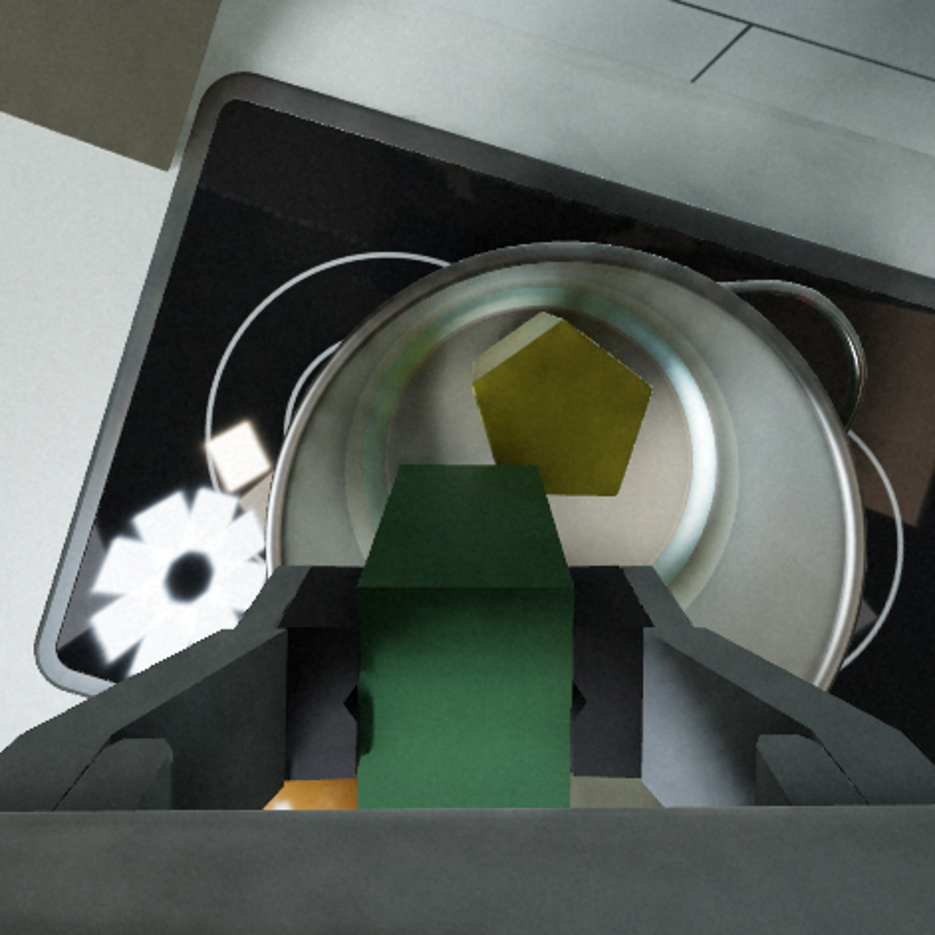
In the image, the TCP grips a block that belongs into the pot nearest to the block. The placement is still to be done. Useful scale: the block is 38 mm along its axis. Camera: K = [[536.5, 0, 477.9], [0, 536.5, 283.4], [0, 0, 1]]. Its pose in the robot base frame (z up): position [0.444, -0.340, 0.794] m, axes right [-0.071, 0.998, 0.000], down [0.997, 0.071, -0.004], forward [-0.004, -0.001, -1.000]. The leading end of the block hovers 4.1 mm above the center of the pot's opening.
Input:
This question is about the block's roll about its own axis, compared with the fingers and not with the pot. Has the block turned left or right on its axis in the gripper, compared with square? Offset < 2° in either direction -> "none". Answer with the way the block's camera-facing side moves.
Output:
none
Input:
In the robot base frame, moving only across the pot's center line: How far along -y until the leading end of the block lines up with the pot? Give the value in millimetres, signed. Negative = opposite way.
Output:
-19.3
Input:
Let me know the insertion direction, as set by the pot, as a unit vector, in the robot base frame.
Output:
[0.00, 0.00, -1.00]
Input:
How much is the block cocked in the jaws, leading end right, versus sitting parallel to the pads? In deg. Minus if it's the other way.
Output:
1
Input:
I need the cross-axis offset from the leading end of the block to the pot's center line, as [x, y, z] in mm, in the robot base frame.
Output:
[-2.5, 19.3, 0.0]
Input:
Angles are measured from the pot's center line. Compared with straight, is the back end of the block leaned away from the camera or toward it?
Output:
Away from the camera
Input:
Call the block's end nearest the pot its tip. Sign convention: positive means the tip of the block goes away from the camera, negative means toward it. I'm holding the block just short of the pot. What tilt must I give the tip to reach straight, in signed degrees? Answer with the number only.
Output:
3
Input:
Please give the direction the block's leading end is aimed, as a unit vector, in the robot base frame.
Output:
[-0.06, -0.01, -1.00]
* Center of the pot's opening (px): [566, 543]
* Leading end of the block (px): [468, 559]
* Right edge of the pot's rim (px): [850, 501]
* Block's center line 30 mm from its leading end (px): [465, 685]
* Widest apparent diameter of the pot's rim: 575 px
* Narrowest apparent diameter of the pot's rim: 569 px
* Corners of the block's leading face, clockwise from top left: [400, 464], [537, 465], [534, 653], [399, 652]
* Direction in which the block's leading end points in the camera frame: [-0.01, -0.06, 1.00]
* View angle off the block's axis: 30°
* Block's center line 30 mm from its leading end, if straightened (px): [464, 672]
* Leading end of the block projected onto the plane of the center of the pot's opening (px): [468, 549]
